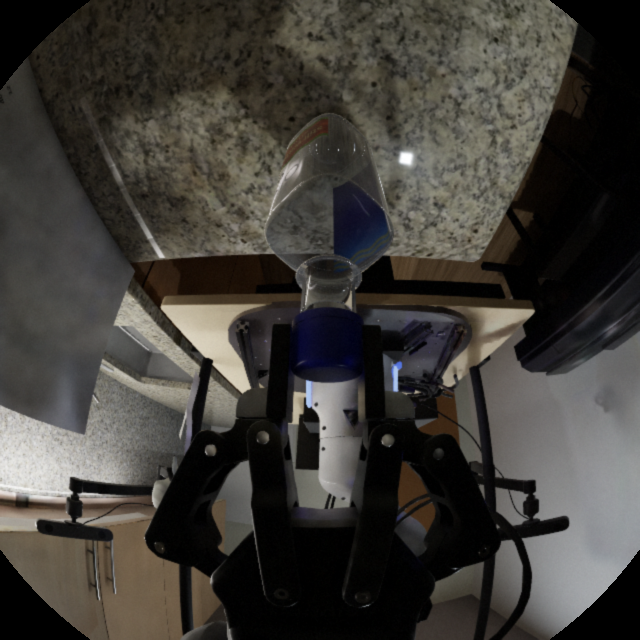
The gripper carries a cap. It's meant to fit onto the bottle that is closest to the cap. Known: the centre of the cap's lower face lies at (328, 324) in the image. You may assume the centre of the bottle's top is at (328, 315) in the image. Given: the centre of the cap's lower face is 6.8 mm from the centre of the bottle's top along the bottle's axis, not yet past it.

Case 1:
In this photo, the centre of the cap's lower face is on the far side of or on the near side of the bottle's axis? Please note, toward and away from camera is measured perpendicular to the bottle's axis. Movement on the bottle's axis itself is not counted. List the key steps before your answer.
Leading end at (328, 324), bottle at (328, 315)
Gap along the axis ≈ 6.8 mm
Pushed straight on, it lands at (328, 311)
Its miss has a component of 4.0 px to the near side
Scale that way ≈ 1.18 px/mm
Offset = 4.0 / 1.18 = 3.4 mm
Answer: Near side
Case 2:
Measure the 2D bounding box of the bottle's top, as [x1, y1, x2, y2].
[300, 299, 356, 328]
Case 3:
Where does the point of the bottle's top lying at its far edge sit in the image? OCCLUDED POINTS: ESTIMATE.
(328, 328)
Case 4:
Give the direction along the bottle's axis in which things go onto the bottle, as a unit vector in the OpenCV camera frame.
[0.03, -0.87, 0.50]
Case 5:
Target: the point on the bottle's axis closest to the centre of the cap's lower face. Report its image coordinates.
(328, 328)
